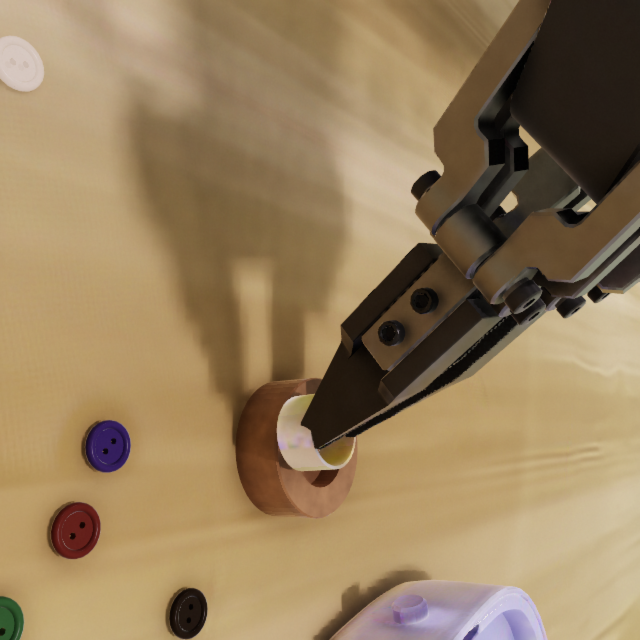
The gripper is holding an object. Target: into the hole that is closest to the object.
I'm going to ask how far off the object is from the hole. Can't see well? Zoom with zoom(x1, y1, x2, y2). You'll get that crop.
zoom(160, 340, 360, 540)
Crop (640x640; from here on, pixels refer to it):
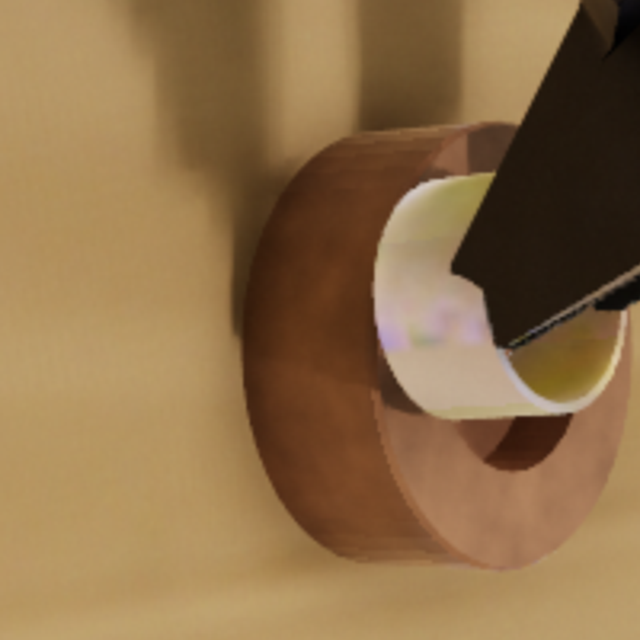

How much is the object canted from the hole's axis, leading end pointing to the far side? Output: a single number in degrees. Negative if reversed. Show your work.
If it were straight, the object would be seen about 53° from end-on
It's seen about 52° from end-on
Its rear end leans 53 - 52 = 1° to the near side, so its leading end points to the far side
=> 1

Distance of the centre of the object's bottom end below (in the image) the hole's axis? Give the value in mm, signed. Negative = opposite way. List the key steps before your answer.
Leading end at (450, 298), hole at (514, 341)
Gap along the axis ≈ 3.4 mm
Pushed straight in, it lands at (418, 299)
Its miss has a component of 44.7 px toward the top of the picture
Scale that way ≈ 11.86 px/mm
Offset = 44.7 / 11.86 = 3.8 mm
=> -3.8

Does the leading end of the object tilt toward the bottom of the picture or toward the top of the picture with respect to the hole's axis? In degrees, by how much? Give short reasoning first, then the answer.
Leading end at (450, 298)
10 mm back along its center line: (548, 289)
If it were straight, that would be at (550, 295)
The difference has a component of 6.3 px toward the top of the picture
At about 12.67 px/mm, that's 6.3 / 12.67 = 0.5 mm
Its rear end leans asin(0.5 / 10) = 3° that way, so its leading end points toward the bottom of the picture
=> down, 3°

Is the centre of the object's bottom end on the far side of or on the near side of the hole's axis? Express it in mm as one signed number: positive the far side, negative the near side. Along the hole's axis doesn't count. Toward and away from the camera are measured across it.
-13.5

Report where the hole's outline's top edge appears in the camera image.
(511, 214)

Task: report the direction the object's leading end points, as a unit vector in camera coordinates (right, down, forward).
[-0.80, 0.17, 0.58]
